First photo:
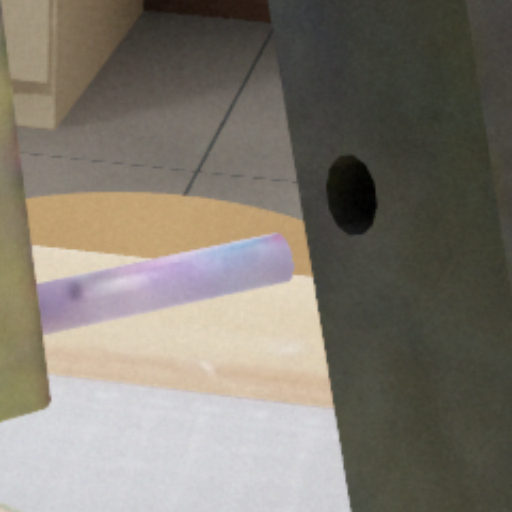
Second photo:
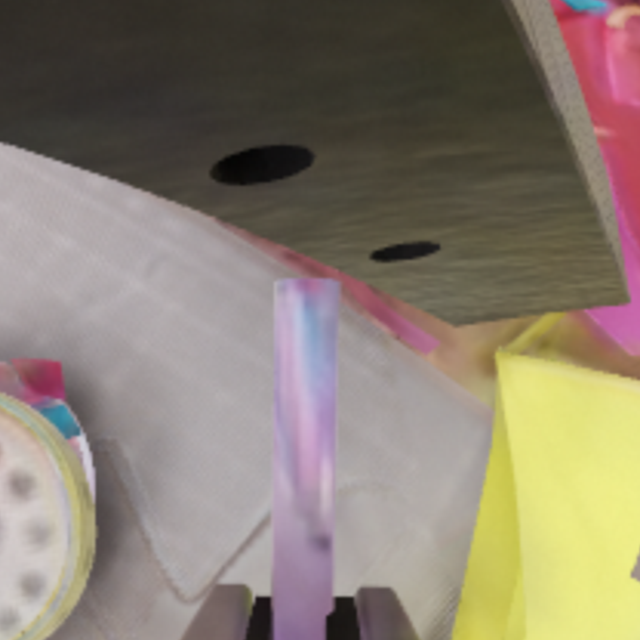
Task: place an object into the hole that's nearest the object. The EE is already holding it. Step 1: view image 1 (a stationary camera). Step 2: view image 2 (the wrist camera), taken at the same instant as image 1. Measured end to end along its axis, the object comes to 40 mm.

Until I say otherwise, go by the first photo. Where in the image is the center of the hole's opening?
(351, 195)
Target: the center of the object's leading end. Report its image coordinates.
(282, 257)
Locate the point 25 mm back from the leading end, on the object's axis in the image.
(61, 306)
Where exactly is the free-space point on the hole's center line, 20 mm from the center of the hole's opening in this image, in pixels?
(195, 227)
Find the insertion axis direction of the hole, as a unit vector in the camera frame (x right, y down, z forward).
[0.85, -0.18, 0.50]
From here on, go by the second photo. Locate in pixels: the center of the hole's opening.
(262, 165)
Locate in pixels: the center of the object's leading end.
(307, 280)
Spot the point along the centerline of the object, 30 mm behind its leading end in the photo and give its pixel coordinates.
(302, 601)
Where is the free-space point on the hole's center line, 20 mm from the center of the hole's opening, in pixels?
(294, 381)
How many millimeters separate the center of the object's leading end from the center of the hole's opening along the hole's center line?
10.3 mm
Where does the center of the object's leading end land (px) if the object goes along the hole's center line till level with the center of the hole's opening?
(291, 178)
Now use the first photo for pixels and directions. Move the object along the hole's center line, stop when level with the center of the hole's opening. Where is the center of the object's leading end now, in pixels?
(361, 240)
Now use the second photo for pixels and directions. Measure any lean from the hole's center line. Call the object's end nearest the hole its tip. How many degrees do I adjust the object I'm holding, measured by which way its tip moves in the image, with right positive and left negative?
-9°
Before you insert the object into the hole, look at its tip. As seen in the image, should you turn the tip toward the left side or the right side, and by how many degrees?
The left side, 9 degrees
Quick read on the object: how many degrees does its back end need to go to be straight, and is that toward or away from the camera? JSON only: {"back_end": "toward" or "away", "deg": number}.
{"back_end": "toward", "deg": 5}
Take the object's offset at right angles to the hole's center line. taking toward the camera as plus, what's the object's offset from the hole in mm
-4.4 mm
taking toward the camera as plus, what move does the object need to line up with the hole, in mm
+4.4 mm
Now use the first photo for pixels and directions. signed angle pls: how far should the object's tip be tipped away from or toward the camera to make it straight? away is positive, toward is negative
+10°
